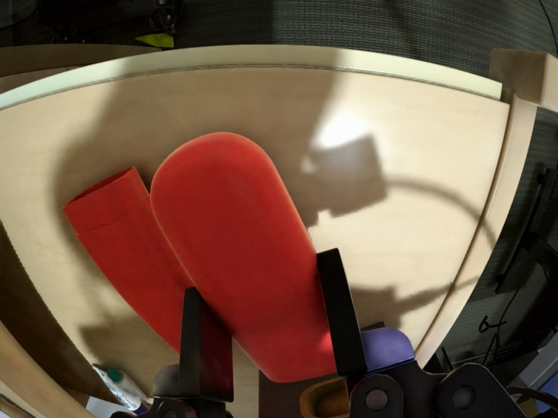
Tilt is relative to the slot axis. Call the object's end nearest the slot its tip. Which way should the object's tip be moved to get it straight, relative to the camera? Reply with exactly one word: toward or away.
toward

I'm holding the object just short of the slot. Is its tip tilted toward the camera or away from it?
Away from the camera.

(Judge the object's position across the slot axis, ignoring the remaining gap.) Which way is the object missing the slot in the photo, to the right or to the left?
It's missing it to the left.

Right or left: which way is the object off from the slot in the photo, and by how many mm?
Left, 7.5 mm

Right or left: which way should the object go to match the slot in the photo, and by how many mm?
Right, 7.5 mm

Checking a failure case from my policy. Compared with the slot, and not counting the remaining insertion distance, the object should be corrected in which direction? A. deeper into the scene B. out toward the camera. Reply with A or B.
B
